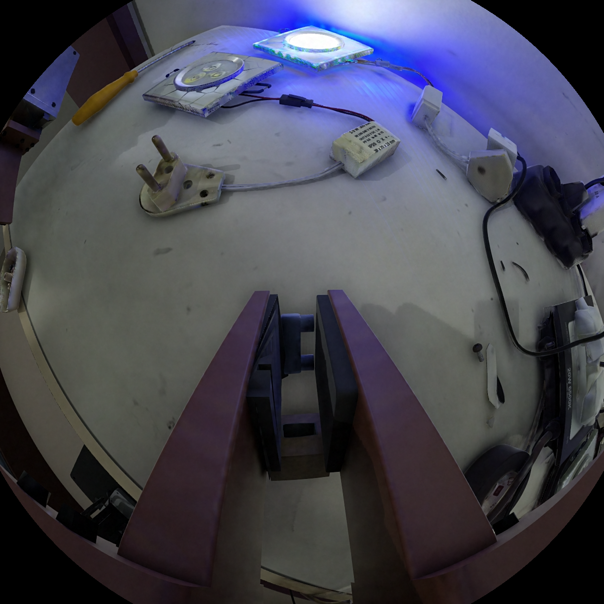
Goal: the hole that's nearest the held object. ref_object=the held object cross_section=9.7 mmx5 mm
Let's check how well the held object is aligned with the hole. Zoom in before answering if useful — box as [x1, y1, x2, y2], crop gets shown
[210, 310, 380, 480]
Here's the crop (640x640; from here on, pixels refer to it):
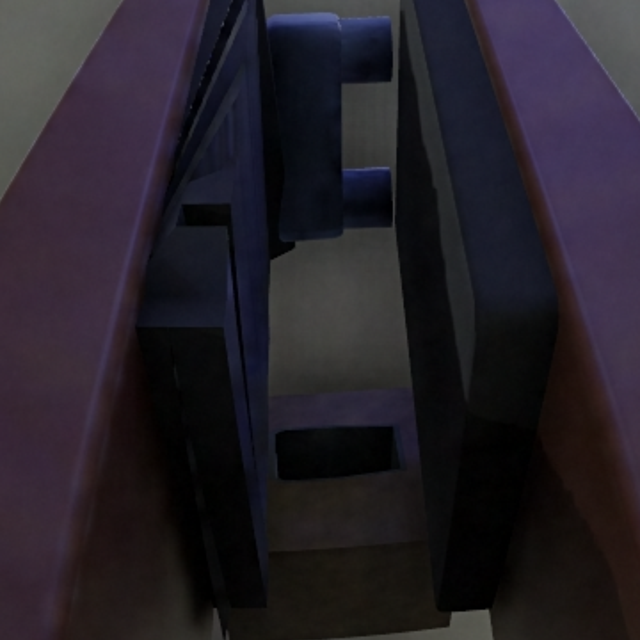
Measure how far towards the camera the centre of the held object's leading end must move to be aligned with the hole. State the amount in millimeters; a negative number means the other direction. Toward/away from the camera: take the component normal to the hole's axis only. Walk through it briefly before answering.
Leading end at [331, 232], hole at [335, 451]
Gap along the axis ≈ 18.1 mm
Pushed straight in, it lands at [332, 386]
Its miss has a component of 65.0 px further from the camera
Scale that way ≈ 7.89 px/mm
Offset = 65.0 / 7.89 = 8.2 mm
=> +8.2
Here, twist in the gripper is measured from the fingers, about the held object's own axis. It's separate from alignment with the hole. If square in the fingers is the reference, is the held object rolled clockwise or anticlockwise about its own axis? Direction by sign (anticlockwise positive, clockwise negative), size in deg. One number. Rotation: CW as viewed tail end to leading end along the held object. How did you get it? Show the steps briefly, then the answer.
Across its leading end, its midline runs from [272, 234] to [390, 228]
Square in the fingers, that would run from [272, 233] to [391, 230]
So it's rolled about 3° anticlockwise
=> +3
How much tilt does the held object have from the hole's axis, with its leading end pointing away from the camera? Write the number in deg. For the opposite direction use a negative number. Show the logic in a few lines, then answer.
Leading end at [331, 232]
10 mm back along its center line: [328, 119]
If it were straight, that would be at [331, 125]
The difference has a component of 7.5 px further from the camera
At about 6.08 px/mm, that's 7.5 / 6.08 = 1.2 mm
Its tail end leans asin(1.2 / 10) = 7° that way, so its leading end points nearer to the camera
=> -7
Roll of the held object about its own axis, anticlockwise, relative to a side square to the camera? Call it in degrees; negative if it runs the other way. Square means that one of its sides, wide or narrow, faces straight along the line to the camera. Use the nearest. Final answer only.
+3
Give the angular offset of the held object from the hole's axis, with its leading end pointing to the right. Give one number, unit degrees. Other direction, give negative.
+1
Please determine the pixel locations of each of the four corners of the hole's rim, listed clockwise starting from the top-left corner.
[272, 430], [392, 422], [402, 472], [275, 481]
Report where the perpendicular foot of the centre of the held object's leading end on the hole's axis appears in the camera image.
[335, 294]
